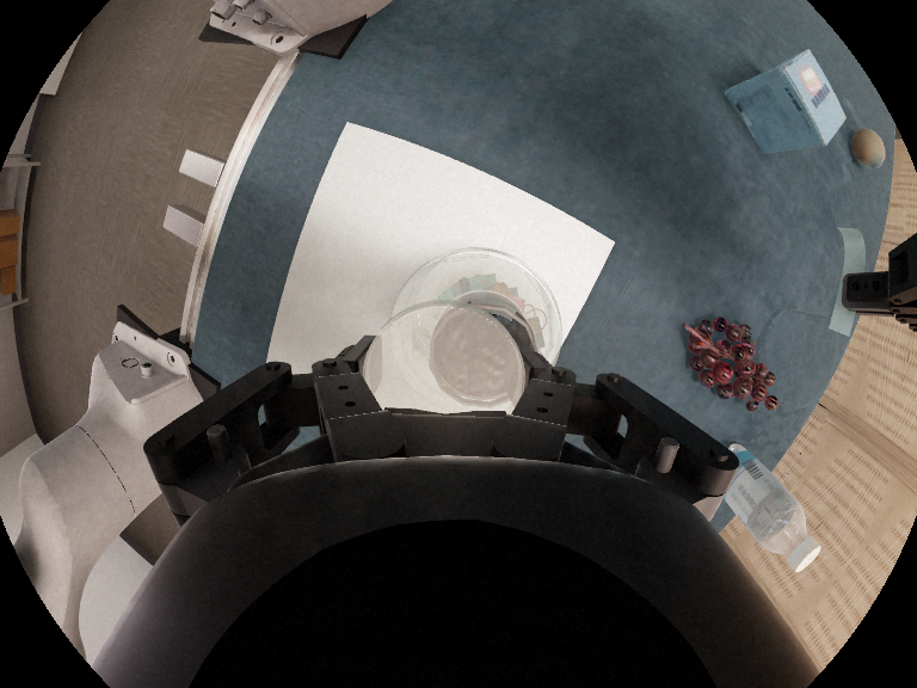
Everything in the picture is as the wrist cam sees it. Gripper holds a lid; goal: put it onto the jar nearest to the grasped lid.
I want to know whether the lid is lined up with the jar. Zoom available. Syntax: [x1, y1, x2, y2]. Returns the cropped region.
[330, 220, 590, 480]
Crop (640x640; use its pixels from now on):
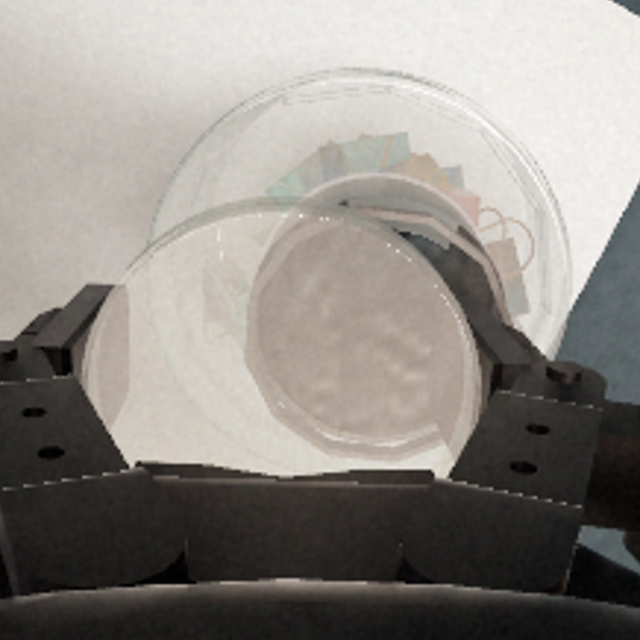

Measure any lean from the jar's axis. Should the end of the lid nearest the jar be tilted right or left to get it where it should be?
right

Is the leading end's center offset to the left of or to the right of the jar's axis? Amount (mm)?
left, 15.7 mm

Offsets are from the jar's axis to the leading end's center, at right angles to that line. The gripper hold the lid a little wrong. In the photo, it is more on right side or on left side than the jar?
Left side

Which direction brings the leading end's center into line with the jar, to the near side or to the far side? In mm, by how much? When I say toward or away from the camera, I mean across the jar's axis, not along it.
far side, 3.4 mm

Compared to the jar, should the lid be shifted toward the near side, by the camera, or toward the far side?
Toward the far side, 3.4 mm.

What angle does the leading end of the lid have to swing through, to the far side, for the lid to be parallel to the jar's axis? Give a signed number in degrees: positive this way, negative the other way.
-1

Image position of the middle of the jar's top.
[378, 342]

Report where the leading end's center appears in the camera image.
[280, 387]

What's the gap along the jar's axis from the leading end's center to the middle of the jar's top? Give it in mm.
33.6 mm

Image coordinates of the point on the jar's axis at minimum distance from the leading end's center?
[381, 417]

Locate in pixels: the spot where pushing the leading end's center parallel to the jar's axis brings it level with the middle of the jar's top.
[297, 318]
